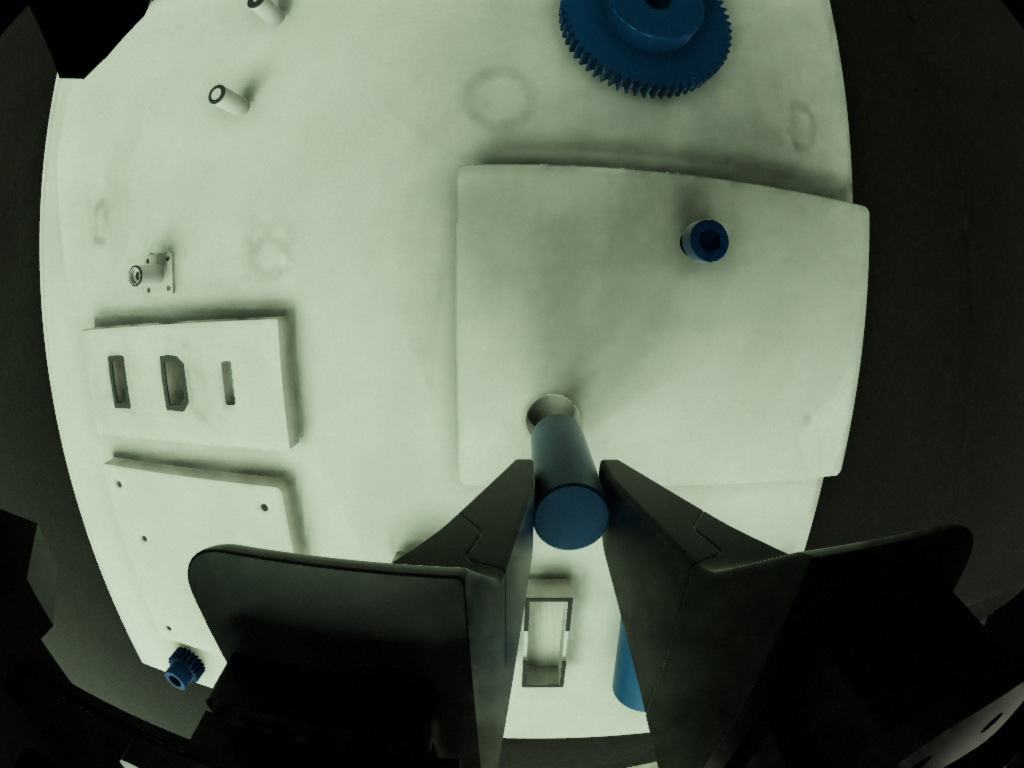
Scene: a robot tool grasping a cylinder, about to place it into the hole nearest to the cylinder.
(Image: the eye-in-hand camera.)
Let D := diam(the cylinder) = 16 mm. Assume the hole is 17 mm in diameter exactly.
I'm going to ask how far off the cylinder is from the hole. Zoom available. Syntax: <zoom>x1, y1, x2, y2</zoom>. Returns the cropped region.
<zoom>460, 350, 660, 550</zoom>
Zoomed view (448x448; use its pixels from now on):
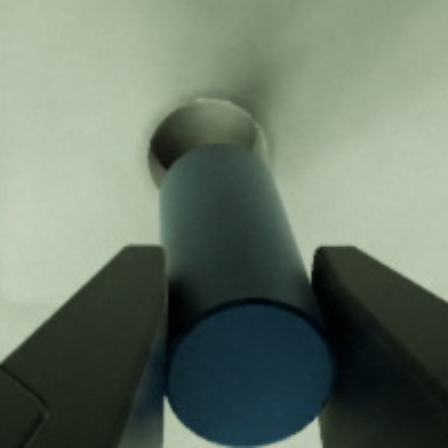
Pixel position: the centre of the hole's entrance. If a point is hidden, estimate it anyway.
(207, 157)
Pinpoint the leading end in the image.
(218, 199)
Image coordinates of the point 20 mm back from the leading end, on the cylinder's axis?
(228, 256)
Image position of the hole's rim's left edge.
(149, 169)
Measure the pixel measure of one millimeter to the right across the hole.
6.9
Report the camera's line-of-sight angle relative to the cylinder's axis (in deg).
20
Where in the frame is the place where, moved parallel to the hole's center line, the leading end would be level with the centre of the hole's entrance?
(211, 168)
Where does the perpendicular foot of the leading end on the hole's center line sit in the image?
(213, 186)
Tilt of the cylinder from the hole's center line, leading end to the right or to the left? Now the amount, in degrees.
0 degrees
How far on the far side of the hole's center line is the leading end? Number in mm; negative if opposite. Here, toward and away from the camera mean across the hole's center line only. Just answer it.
2
